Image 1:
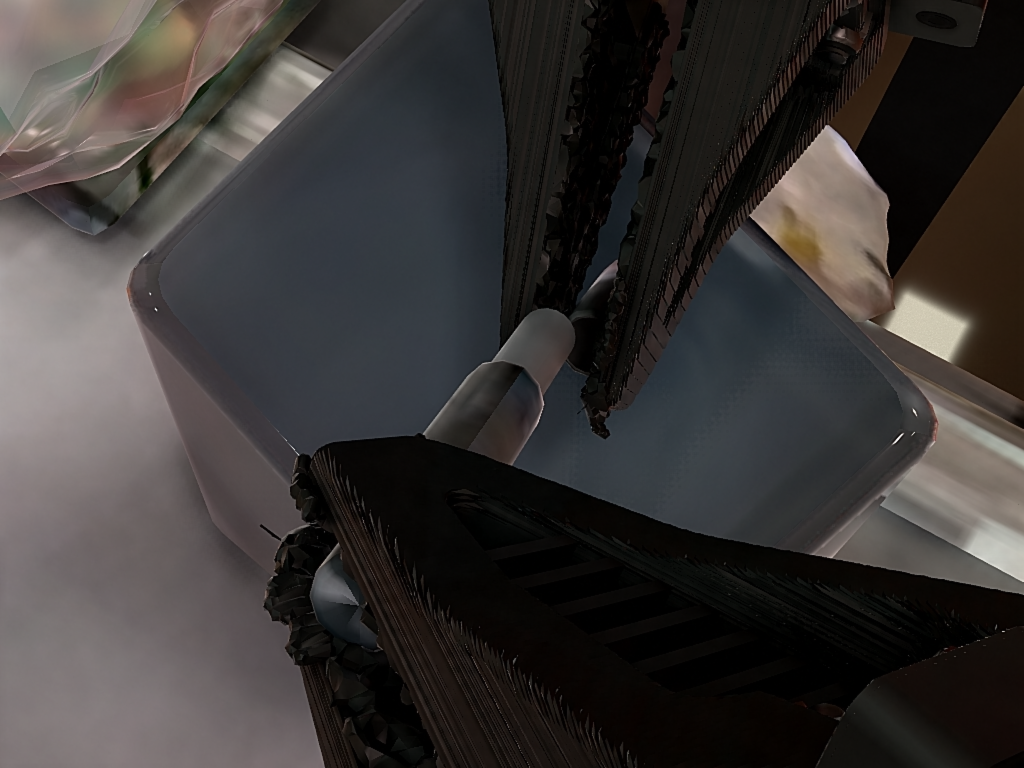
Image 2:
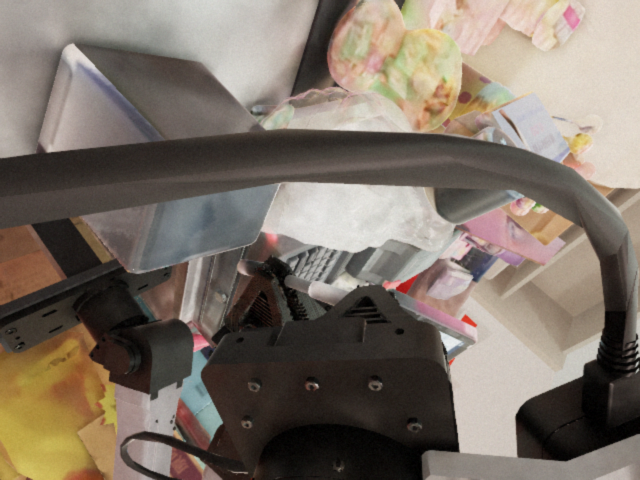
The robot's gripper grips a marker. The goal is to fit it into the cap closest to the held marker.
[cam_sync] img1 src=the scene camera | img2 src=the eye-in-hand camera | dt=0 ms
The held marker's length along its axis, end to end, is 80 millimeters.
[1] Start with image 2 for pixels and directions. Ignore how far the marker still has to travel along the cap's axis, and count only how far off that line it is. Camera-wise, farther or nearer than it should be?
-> Farther

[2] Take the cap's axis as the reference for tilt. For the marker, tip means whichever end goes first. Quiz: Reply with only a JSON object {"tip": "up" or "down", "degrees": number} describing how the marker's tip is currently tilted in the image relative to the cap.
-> {"tip": "up", "degrees": 4}

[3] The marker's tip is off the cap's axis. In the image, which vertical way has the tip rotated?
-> Up

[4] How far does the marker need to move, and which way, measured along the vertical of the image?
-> 2.8 mm toward the top

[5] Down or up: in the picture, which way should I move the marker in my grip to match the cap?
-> up
